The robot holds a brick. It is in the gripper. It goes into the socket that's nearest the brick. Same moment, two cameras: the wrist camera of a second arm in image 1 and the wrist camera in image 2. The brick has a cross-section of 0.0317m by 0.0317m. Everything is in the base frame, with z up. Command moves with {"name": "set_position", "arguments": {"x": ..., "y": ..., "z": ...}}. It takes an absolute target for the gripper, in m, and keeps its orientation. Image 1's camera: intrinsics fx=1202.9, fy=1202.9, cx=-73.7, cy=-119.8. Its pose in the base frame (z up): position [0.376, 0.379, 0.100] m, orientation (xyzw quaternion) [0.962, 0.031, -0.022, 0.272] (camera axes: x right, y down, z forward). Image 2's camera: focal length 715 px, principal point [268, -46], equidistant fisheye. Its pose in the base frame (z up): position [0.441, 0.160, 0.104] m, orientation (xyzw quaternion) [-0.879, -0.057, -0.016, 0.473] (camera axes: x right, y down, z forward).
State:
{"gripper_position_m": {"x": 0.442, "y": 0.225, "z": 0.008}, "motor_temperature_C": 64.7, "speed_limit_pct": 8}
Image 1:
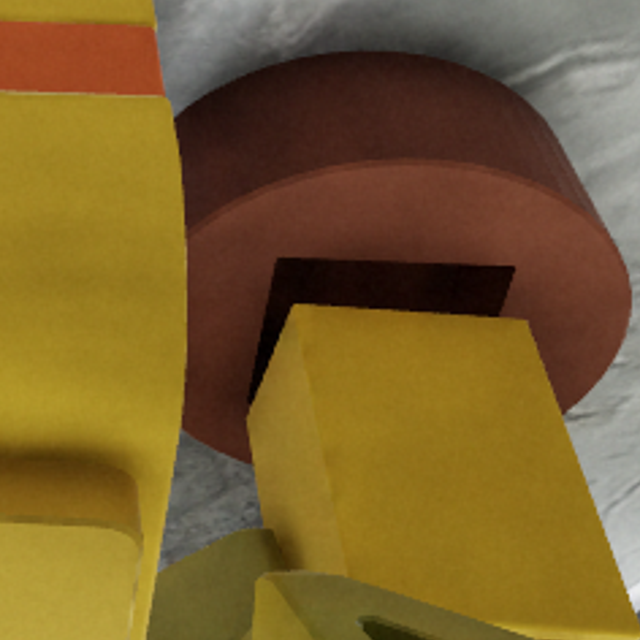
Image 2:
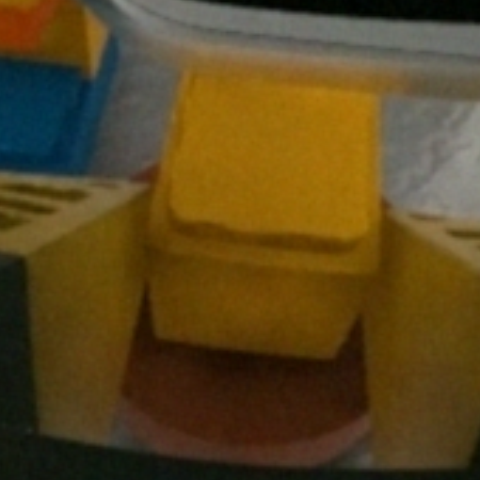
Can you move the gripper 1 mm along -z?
{"name": "set_position", "arguments": {"x": 0.442, "y": 0.225, "z": 0.007}}
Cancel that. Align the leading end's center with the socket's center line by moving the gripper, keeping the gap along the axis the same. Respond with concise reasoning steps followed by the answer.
Now at {"x": 0.442, "y": 0.225, "z": 0.008}
Move by {"x": 0.000, "y": 0.002, "z": 0.000}
x: 0.442 + 0.000 = 0.442
y: 0.225 + 0.002 = 0.227
z: 0.008 + 0.000 = 0.008
So: {"name": "set_position", "arguments": {"x": 0.442, "y": 0.227, "z": 0.008}}
